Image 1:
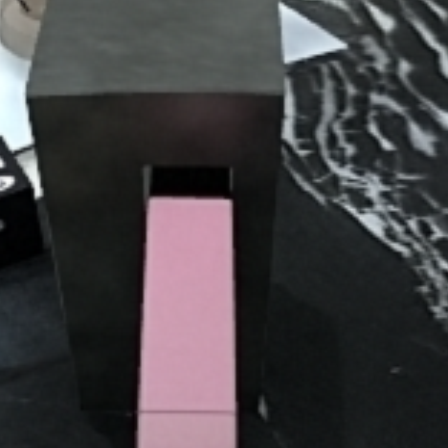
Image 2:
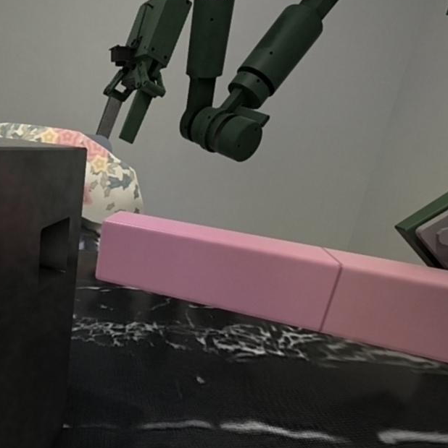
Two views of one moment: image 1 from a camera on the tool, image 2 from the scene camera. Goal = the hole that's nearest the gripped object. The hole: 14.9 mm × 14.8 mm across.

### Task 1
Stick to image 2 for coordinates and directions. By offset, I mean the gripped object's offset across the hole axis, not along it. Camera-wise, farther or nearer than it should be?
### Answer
Nearer

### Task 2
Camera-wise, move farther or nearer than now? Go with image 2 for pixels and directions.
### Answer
Farther

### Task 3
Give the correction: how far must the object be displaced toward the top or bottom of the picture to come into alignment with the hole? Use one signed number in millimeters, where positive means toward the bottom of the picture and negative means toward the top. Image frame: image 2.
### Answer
+5 mm

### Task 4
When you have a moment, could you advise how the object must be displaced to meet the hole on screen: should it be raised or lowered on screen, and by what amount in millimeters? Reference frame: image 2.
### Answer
Lowered, 5 mm

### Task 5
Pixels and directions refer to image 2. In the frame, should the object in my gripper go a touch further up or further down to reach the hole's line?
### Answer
down
